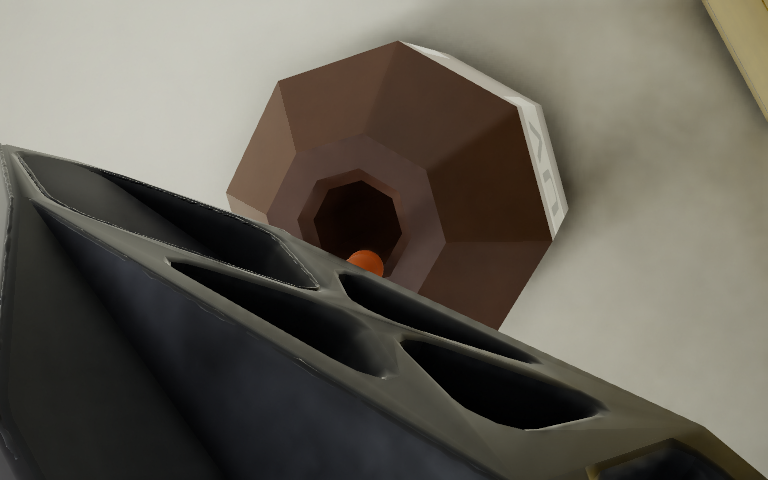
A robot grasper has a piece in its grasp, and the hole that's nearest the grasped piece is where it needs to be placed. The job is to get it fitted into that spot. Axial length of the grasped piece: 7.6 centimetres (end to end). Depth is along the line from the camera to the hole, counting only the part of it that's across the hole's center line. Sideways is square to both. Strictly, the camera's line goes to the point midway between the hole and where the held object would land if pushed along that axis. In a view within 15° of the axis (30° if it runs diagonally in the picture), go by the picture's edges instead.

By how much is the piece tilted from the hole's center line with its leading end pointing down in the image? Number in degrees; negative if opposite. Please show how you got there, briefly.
Leading end at (370, 265)
10 mm back along its center line: (344, 281)
If it were straight, that would be at (344, 282)
The difference has a component of 0.4 px up in the image
At about 8.85 px/mm, that's 0.4 / 8.85 = 0.0 mm
Its rear end leans asin(0.0 / 10) = 0° that way
Answer: 0
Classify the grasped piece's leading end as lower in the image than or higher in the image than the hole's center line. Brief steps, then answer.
Leading end at (370, 265), hole at (353, 228)
Gap along the axis ≈ 0.6 mm
Pushed straight in, it lands at (371, 264)
Its miss has a component of 40.3 px down in the image
Scale that way ≈ 7.98 px/mm
Offset = 40.3 / 7.98 = 5.1 mm
Answer: Lower
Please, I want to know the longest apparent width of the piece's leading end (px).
34 px
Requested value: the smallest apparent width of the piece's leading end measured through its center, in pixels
32 px
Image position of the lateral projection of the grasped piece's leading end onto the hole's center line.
(351, 229)
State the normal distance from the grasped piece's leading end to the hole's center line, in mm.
5.1 mm
